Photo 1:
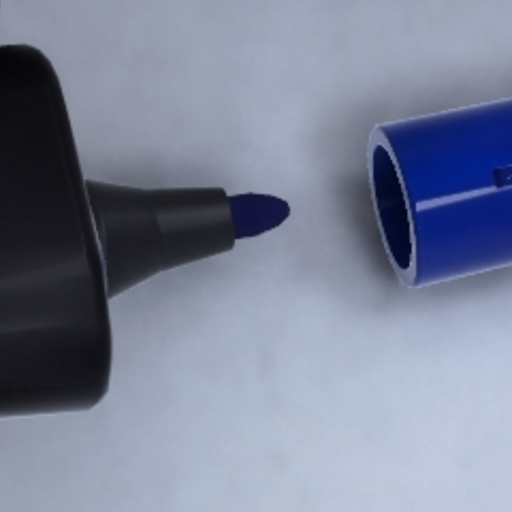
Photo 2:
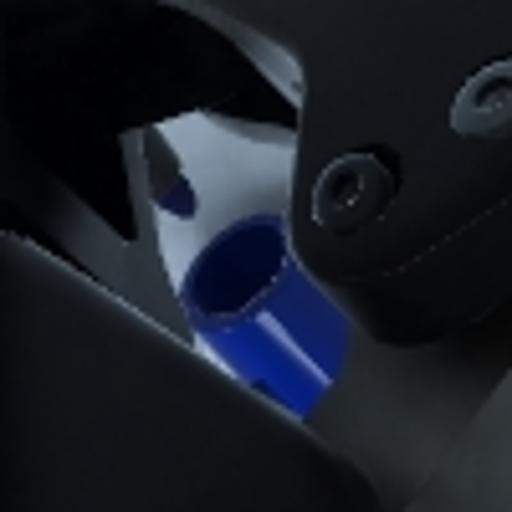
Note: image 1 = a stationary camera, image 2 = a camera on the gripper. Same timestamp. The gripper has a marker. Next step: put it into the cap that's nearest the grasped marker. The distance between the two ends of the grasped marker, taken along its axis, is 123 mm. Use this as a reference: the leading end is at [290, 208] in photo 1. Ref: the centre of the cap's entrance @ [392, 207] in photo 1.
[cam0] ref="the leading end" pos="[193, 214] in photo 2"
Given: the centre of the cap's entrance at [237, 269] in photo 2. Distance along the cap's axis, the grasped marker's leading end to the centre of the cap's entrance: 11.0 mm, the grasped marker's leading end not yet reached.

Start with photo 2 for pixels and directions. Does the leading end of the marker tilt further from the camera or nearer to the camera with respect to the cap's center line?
Further
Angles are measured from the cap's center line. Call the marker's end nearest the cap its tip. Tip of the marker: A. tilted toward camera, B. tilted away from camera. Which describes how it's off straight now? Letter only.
B
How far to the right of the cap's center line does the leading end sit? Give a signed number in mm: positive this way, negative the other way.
0.5
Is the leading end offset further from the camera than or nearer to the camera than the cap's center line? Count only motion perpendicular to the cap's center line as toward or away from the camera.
Nearer
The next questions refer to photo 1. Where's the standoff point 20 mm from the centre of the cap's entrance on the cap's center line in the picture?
[210, 247]
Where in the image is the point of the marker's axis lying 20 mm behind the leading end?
[104, 238]
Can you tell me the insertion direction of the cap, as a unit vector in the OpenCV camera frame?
[0.96, -0.23, 0.17]
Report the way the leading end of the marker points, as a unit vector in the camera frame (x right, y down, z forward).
[0.95, -0.18, 0.24]
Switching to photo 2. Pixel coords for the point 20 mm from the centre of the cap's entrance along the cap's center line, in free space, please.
[137, 158]
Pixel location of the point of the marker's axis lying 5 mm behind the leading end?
[168, 188]
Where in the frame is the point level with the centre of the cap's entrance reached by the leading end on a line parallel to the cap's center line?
[248, 275]
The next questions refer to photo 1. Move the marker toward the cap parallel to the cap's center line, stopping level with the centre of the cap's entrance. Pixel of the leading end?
[389, 186]
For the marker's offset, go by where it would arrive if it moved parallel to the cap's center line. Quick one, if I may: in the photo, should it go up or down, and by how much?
Down, 2.2 mm
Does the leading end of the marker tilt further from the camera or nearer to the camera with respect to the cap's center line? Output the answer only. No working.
Further
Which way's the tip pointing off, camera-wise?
Away from the camera.
